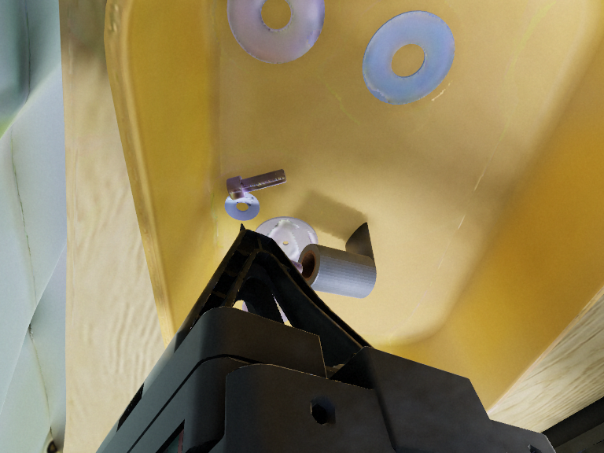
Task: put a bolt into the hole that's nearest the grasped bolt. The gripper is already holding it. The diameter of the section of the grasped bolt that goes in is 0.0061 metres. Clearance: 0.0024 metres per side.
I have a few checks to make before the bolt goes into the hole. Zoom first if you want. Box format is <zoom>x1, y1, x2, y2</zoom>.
<zoom>260, 230, 360, 330</zoom>
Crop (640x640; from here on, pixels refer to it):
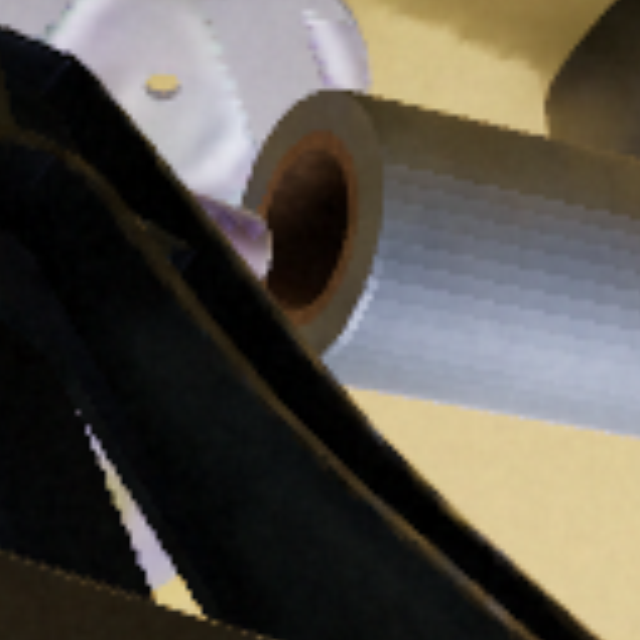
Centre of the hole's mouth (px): (304, 229)
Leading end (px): (248, 263)
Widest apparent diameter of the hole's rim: 166 px
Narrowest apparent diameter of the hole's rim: 82 px
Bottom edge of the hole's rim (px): (287, 311)
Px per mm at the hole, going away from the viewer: 7.5
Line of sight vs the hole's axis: 60 degrees
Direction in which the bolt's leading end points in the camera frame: [0.83, 0.34, 0.45]
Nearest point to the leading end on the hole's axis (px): (209, 209)
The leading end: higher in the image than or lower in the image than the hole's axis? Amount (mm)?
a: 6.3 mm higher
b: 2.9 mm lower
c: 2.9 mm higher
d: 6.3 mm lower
b
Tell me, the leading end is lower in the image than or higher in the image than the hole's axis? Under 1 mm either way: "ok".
Lower
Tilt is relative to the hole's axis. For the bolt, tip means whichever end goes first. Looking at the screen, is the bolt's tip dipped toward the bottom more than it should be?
Yes
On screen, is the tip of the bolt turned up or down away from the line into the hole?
down
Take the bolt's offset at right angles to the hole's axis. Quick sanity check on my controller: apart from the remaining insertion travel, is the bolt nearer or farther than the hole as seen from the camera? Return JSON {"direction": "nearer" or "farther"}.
{"direction": "nearer"}
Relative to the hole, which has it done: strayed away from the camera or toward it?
toward
